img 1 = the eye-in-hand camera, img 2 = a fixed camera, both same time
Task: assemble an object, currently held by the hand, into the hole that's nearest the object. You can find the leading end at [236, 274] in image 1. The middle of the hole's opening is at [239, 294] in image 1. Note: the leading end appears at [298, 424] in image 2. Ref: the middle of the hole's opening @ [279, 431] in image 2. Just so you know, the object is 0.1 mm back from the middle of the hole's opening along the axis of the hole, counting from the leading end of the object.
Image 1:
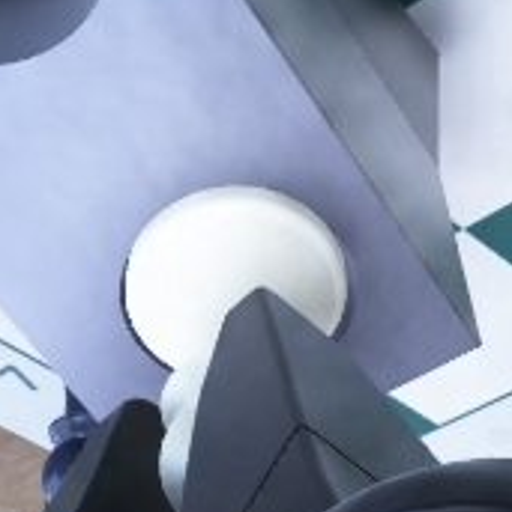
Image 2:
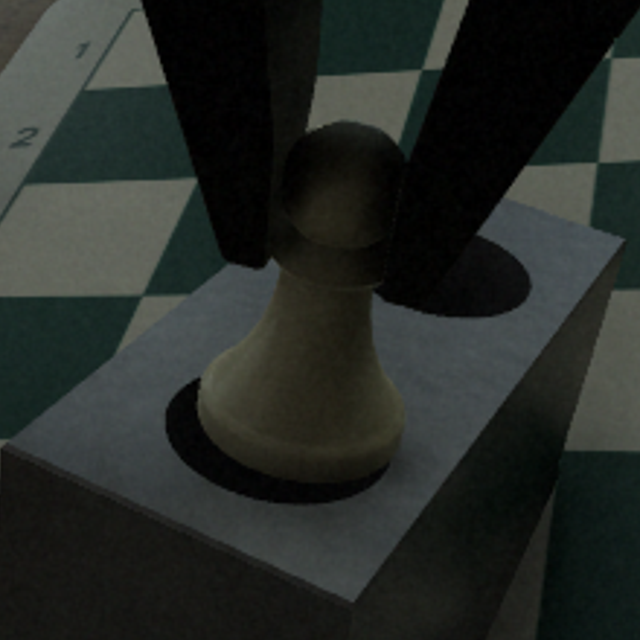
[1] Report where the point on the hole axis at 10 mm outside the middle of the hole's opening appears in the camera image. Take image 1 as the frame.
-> [239, 357]
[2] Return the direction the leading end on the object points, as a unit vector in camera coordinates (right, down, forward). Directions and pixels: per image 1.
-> [-0.08, -0.44, 0.90]
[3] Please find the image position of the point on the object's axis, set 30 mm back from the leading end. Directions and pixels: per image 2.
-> [351, 151]
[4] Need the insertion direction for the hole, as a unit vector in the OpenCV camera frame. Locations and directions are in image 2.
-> [-0.13, 0.83, 0.54]
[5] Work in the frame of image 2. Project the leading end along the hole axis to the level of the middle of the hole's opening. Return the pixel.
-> [298, 425]
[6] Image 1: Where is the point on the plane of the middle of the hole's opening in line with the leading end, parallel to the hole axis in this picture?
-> [236, 274]
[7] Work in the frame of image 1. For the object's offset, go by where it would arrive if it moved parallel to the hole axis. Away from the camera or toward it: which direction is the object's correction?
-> Away from the camera.
